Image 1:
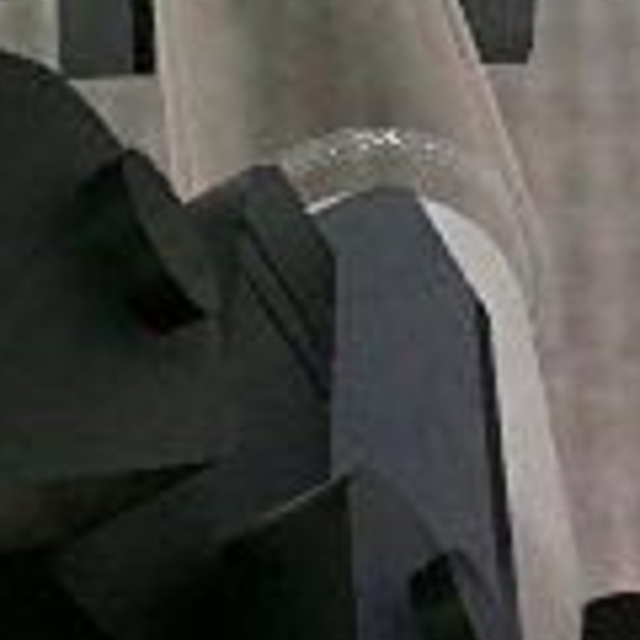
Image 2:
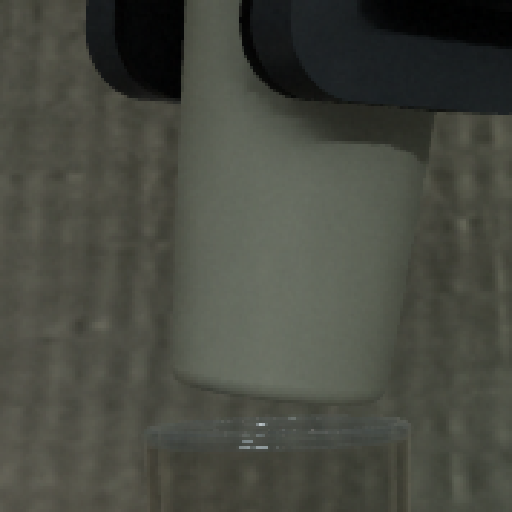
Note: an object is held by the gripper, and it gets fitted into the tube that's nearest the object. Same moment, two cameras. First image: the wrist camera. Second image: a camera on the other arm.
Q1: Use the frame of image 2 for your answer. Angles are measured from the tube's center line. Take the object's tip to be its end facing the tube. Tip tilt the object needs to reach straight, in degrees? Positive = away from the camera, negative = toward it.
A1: -3°

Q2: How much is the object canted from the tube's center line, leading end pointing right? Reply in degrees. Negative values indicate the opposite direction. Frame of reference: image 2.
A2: -7

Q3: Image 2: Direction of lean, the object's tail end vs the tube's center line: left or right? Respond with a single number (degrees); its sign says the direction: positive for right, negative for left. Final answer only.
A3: 7

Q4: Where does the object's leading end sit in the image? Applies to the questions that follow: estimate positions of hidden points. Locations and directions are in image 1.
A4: (376, 324)

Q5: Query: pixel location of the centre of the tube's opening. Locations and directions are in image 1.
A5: (372, 303)

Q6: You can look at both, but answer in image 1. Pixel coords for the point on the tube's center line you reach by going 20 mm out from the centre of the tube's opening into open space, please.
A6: (419, 502)

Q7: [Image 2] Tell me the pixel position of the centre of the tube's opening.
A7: (276, 424)

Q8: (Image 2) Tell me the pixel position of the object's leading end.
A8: (276, 392)

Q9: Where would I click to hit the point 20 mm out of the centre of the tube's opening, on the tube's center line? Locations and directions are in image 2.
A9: (271, 149)

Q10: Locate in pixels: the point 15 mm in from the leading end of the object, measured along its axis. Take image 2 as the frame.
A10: (299, 186)

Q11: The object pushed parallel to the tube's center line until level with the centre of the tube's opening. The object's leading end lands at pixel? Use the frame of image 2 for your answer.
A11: (277, 424)

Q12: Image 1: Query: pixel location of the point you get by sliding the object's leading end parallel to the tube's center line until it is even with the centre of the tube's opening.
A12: (371, 302)

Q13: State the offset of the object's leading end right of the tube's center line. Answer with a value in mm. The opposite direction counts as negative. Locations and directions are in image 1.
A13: 0.0

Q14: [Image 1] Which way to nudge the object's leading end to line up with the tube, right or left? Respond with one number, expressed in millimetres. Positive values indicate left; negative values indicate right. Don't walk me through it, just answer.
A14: 0.0
